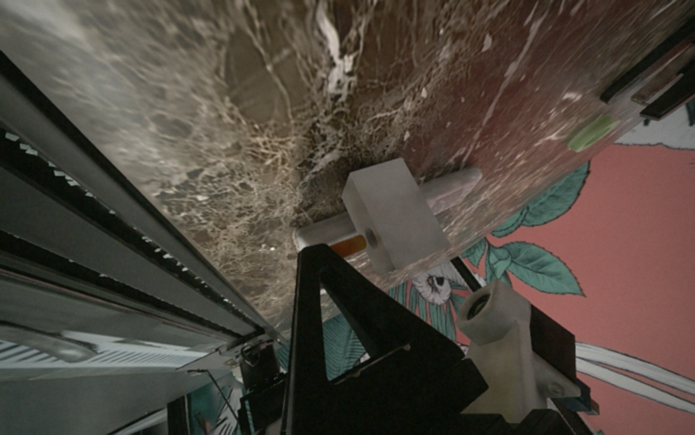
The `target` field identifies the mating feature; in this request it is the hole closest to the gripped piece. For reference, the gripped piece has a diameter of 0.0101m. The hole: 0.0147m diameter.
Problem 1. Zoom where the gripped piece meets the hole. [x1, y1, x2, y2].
[330, 170, 430, 270]
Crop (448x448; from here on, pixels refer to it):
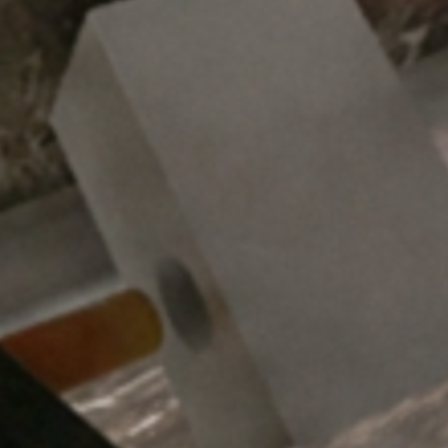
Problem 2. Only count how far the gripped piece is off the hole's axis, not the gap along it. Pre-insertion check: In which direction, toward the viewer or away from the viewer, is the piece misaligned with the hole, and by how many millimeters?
Away from the viewer, 10.3 mm
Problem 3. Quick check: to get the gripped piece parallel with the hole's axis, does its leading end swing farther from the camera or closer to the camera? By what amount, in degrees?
14° closer
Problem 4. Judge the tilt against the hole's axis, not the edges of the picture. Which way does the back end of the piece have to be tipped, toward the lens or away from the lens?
Away from the lens
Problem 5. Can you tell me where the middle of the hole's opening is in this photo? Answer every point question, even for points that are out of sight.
(183, 304)
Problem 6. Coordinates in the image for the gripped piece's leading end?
(148, 317)
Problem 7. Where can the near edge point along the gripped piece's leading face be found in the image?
(167, 310)
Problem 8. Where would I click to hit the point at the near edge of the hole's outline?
(202, 296)
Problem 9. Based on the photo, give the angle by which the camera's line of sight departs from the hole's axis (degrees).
69
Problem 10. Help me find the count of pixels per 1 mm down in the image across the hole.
7.6
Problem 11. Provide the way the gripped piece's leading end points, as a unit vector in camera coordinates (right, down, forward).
[0.81, -0.26, 0.52]
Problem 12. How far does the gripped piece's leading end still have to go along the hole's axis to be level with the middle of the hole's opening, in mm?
1.7 mm
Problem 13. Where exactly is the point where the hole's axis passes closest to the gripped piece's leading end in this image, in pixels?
(172, 309)
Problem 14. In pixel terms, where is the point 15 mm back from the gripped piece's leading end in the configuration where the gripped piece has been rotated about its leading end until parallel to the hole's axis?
(52, 356)
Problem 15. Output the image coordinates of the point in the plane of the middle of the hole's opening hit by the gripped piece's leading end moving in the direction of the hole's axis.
(159, 313)
